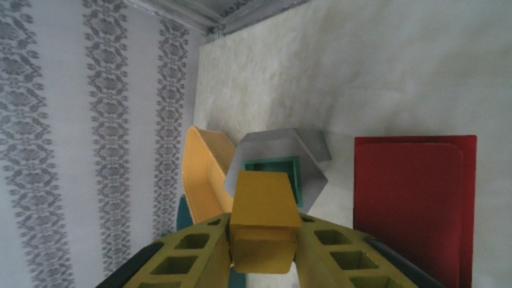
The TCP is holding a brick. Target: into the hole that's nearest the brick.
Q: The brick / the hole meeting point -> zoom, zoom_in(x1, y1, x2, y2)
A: zoom_in(190, 118, 360, 288)
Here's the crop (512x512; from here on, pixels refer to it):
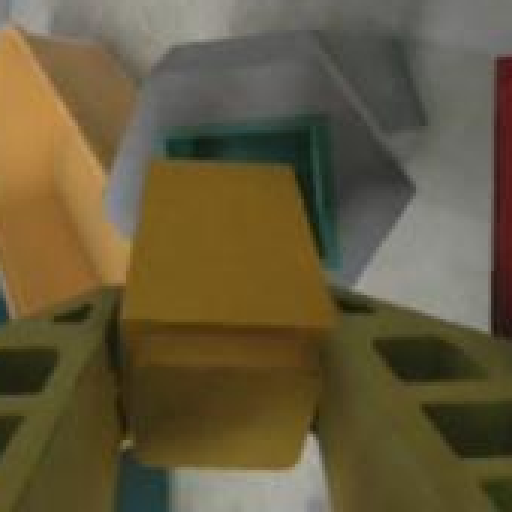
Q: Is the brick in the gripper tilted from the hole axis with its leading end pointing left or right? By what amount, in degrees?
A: Left, 9°
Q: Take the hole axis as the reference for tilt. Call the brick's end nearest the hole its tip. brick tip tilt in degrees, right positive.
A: -9
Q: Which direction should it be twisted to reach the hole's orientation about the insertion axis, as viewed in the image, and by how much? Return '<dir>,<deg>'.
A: counterclockwise,13
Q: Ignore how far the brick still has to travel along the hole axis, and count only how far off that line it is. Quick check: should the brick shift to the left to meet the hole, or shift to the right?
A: It should shift to the right.
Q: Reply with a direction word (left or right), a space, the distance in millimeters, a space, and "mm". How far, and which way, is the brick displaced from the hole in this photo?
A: left 7.1 mm
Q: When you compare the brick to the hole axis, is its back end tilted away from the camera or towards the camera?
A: Away
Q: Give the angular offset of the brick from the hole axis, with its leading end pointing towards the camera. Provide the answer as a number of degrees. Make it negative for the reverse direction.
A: 8
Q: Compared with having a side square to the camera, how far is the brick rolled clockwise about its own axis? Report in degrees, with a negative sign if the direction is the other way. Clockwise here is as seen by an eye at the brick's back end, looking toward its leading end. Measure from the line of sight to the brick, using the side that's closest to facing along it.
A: 6
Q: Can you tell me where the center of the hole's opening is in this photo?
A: (246, 200)
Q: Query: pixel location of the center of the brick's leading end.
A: (213, 216)
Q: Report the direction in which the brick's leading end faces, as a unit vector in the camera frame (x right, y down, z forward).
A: [0.00, -0.45, 0.89]
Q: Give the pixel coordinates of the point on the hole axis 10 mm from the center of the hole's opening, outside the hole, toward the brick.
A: (244, 224)
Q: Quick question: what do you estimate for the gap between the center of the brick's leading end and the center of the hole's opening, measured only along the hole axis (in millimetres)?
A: 7.3 mm
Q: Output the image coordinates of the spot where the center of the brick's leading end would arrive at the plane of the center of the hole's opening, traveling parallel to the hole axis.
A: (217, 198)
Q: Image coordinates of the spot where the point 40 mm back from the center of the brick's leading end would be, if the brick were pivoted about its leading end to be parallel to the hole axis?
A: (182, 370)
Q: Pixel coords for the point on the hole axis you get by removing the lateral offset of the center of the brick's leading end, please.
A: (245, 217)
